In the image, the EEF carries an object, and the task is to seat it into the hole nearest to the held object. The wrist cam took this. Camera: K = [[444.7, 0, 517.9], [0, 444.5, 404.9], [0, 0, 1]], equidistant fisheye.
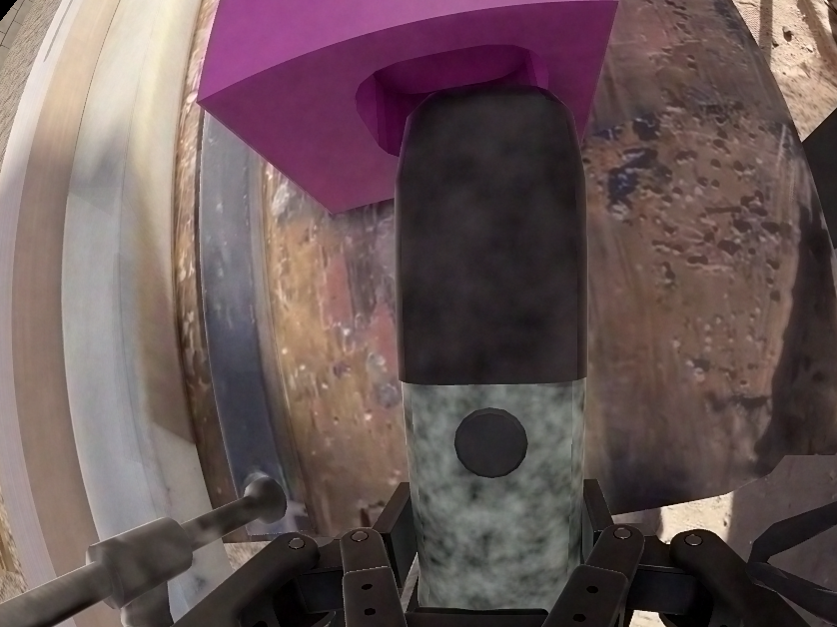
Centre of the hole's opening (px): (456, 109)
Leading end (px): (491, 113)
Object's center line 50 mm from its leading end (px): (492, 256)
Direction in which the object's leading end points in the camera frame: [-0.01, -0.98, -0.22]
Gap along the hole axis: 6.0 mm
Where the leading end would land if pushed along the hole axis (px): (489, 99)
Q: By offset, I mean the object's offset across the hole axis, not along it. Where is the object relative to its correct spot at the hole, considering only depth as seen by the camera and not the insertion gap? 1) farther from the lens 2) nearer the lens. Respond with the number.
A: 2
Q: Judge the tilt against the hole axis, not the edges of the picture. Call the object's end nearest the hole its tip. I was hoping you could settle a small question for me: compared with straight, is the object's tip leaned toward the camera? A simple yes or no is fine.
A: Yes
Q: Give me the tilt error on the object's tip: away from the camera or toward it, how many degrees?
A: Toward the camera, 9°
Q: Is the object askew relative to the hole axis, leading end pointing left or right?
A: Right
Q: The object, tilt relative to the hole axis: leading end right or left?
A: Right
